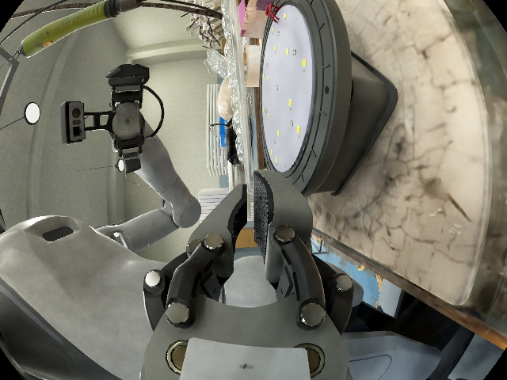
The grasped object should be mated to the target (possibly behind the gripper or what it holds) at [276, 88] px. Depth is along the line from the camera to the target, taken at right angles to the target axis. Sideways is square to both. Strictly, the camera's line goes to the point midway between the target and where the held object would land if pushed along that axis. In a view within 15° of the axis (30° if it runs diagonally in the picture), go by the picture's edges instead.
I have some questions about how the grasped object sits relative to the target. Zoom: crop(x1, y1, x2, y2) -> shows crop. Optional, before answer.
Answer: crop(120, 0, 420, 300)
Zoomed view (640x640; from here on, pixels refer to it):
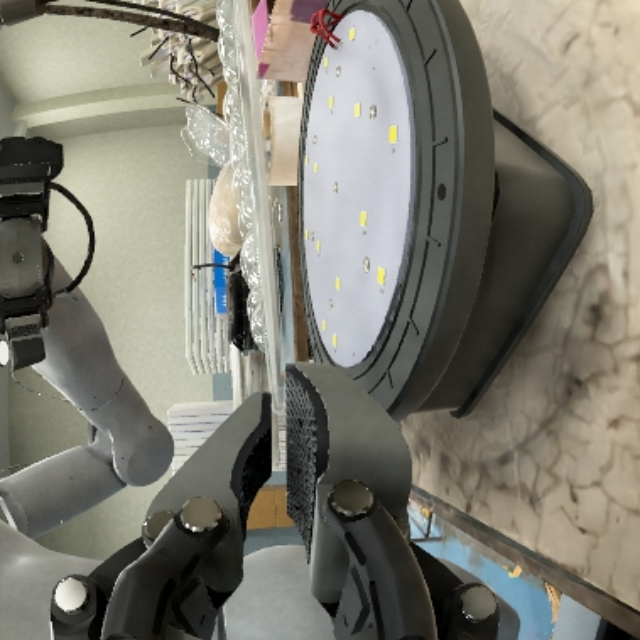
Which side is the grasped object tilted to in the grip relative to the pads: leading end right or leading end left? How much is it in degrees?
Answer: right, 83°
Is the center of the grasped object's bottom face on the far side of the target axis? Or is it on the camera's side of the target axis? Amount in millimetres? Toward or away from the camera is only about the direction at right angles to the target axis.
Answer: Hard to tell from this view: probably between 5.0 mm to the camera's side and 7.0 mm to the far side. I'd look again from closer, or from another side.
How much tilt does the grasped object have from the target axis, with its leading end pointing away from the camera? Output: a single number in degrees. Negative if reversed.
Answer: -3
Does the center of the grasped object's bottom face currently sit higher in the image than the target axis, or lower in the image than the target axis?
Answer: higher
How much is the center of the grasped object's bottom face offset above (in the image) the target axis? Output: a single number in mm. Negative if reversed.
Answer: 8.3
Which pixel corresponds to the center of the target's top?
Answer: (334, 188)
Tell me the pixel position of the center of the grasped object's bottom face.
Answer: (255, 167)
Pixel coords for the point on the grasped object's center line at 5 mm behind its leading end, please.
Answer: (242, 168)
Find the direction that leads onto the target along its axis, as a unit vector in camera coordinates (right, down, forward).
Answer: [0.99, -0.06, 0.13]
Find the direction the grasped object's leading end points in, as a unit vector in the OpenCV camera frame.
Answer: [0.99, -0.12, 0.03]
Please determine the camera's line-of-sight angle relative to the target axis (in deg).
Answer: 76°
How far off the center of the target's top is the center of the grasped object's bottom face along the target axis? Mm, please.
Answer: 33.9 mm
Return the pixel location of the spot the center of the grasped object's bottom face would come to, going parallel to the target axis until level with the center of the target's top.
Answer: (337, 169)
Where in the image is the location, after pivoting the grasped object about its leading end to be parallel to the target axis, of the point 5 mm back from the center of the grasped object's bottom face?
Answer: (242, 167)
